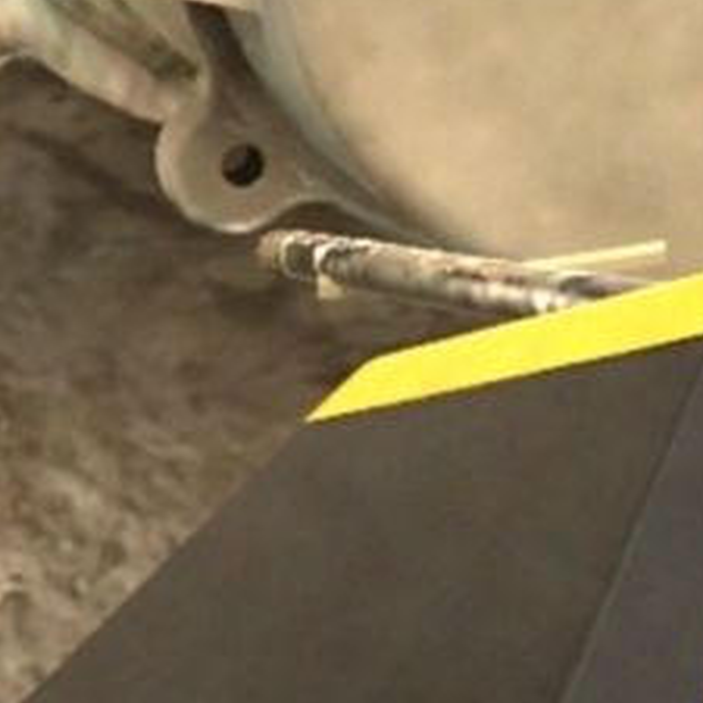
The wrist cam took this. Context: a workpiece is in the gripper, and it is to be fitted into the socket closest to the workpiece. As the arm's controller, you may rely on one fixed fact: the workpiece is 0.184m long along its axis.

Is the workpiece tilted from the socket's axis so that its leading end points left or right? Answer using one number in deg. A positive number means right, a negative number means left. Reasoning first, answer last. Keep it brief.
Leading end at (277, 251)
50 mm back along its center line: (409, 273)
If it were straight, that would be at (387, 377)
The difference has a component of 25.8 px right
At about 9.64 px/mm, that's 25.8 / 9.64 = 2.7 mm
Its tail end leans asin(2.7 / 50) = 3° that way, so its leading end points left
So: -3

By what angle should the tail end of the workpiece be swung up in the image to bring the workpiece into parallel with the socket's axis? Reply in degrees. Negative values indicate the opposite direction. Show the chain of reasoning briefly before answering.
Leading end at (277, 251)
50 mm back along its center line: (409, 273)
If it were straight, that would be at (387, 377)
The difference has a component of 98.2 px up in the image
At about 9.52 px/mm, that's 98.2 / 9.52 = 10.3 mm
Its tail end leans asin(10.3 / 50) = 12° that way, so its leading end points down in the image
So: -12

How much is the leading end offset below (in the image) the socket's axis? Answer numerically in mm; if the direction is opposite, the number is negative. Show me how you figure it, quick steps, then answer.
Leading end at (277, 251), socket at (242, 165)
Gap along the axis ≈ 27.0 mm
Pushed straight in, it lands at (231, 199)
Its miss has a component of 32.7 px down in the image
Scale that way ≈ 7.42 px/mm
Offset = 32.7 / 7.42 = 4.4 mm
So: 4.4

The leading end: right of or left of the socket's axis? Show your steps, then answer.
Leading end at (277, 251), socket at (242, 165)
Gap along the axis ≈ 27.0 mm
Pushed straight in, it lands at (231, 199)
Its miss has a component of 12.4 px left
Scale that way ≈ 7.55 px/mm
Offset = 12.4 / 7.55 = 1.6 mm
So: Left
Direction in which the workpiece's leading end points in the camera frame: [-0.36, -0.02, 0.93]
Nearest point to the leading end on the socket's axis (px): (289, 215)
